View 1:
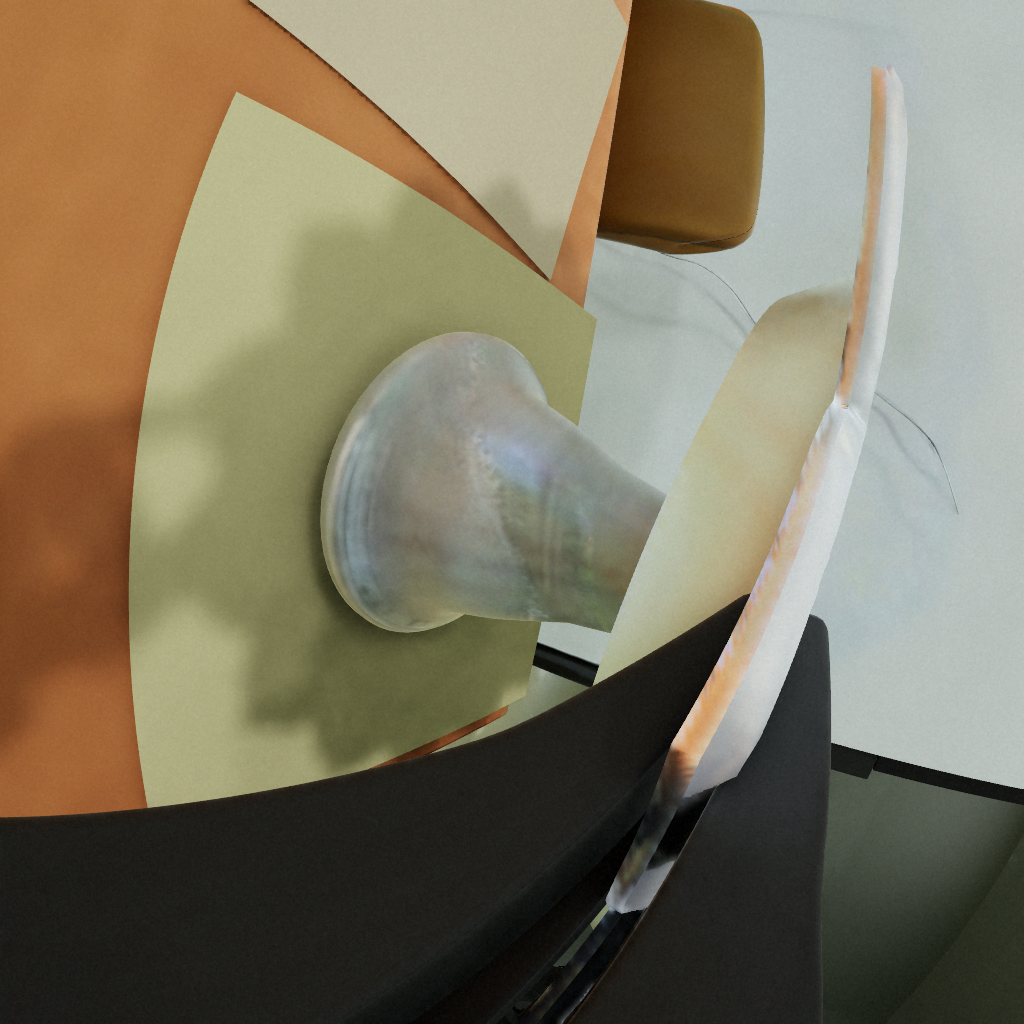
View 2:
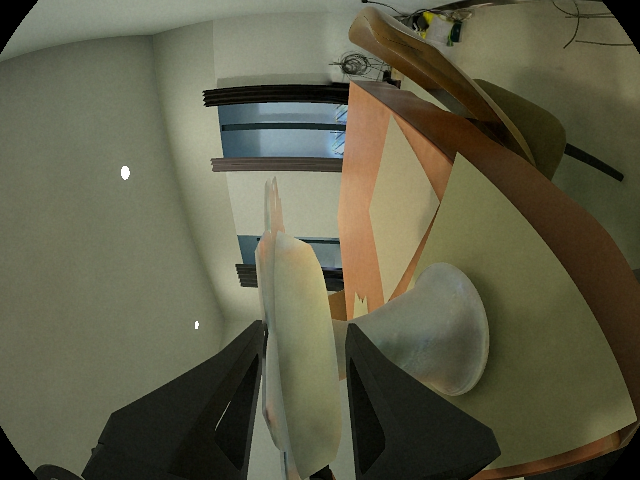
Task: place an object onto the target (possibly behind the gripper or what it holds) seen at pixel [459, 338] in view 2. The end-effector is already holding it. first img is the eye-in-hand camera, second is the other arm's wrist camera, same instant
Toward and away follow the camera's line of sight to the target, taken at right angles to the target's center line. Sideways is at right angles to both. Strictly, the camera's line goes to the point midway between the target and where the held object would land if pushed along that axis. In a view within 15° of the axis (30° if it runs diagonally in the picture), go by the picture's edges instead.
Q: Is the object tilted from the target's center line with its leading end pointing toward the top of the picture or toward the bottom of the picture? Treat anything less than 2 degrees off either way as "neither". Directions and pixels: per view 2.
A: Up
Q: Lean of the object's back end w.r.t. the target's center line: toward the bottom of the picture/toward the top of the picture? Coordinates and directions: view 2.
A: Down
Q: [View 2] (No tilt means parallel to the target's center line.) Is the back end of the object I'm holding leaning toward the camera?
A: Yes.
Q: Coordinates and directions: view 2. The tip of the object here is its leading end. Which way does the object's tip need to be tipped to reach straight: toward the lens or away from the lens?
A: Toward the lens, by 2°.
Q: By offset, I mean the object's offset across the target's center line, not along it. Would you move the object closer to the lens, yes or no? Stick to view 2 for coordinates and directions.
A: Yes
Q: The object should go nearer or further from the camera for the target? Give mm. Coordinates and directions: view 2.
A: Nearer, 7.0 mm.
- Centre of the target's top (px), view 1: [427, 509]
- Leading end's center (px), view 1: [449, 486]
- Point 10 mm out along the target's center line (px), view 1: [442, 514]
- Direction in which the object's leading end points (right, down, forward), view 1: [-0.78, -0.32, 0.54]
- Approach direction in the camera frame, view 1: [-0.82, -0.20, 0.54]
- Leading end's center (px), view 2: [445, 329]
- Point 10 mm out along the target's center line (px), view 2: [451, 339]
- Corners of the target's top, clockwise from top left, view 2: [456, 150], [637, 421], [428, 474], [397, 307]
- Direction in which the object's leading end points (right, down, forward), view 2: [0.99, -0.07, 0.11]
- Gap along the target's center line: 12.4 mm
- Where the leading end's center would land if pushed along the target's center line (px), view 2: [455, 328]
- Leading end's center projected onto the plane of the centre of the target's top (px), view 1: [430, 482]
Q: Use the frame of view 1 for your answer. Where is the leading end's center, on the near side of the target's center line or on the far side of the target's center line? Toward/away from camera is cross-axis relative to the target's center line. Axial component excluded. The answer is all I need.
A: Near side
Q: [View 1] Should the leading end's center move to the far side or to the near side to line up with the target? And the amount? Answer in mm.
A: Far side, 2.8 mm
